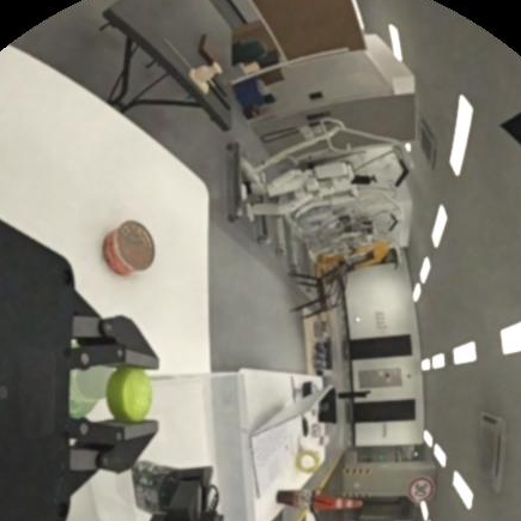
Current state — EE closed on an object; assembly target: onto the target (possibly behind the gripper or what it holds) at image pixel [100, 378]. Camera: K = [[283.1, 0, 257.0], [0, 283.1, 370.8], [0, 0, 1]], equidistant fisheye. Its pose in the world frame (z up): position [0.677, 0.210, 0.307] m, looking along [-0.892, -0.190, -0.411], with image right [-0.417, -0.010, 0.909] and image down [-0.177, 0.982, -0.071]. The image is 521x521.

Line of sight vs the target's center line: 34 degrees
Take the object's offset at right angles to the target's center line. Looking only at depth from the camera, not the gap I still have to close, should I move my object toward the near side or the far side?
Toward the far side.
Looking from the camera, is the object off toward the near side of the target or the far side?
Near side
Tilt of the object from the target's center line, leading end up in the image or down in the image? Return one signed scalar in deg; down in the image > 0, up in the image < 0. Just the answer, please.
-3
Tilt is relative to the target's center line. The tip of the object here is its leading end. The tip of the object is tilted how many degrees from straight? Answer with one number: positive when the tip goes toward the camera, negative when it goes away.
+14°
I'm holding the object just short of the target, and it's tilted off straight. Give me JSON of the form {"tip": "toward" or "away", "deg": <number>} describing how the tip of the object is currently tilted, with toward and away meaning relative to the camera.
{"tip": "toward", "deg": 14}
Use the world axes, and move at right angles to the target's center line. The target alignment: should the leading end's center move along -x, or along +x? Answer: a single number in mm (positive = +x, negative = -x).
-0.7
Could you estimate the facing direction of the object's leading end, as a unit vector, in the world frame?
[0.24, 0.00, -0.97]
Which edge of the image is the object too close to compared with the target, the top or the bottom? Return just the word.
bottom
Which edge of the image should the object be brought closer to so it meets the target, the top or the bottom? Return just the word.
top
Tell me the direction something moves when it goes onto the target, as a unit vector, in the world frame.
[0.00, 0.00, -1.00]
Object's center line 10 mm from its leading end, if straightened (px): (134, 393)
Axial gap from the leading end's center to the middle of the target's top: 26.7 mm
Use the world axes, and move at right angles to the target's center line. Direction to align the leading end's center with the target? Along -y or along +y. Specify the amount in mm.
-y, 10.5 mm
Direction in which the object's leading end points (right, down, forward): [-0.98, 0.02, 0.19]
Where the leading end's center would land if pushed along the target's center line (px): (97, 394)
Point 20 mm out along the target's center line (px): (118, 376)
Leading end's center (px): (123, 394)
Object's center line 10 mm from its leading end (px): (137, 394)
